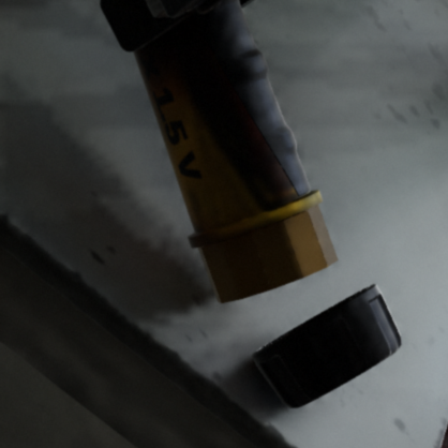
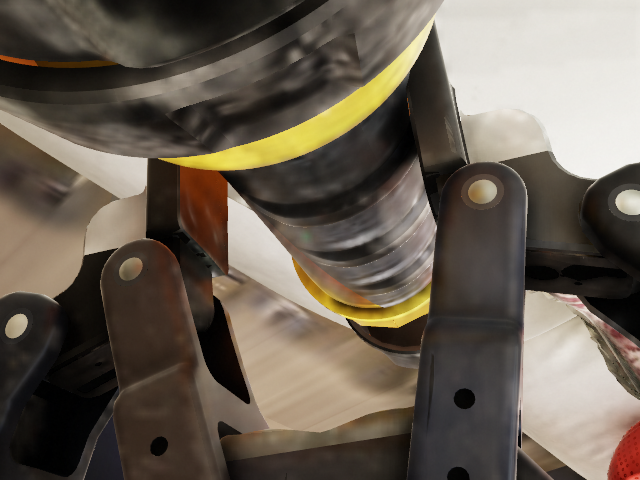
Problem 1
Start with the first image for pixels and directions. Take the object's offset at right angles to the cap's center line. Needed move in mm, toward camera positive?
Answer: -3.5 mm
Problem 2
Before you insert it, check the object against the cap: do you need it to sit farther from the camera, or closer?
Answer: Farther
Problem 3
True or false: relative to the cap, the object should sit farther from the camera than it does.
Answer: True
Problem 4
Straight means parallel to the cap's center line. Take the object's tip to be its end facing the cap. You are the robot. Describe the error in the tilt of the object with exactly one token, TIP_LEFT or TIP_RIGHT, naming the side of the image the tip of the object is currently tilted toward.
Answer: TIP_LEFT
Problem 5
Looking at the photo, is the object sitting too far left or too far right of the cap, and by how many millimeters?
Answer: Too far left, 4.3 mm
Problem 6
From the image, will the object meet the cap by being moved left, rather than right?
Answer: No
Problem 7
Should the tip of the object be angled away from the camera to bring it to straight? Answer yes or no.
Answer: no
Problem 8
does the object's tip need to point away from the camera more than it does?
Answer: no
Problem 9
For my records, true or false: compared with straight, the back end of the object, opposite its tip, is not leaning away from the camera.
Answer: True
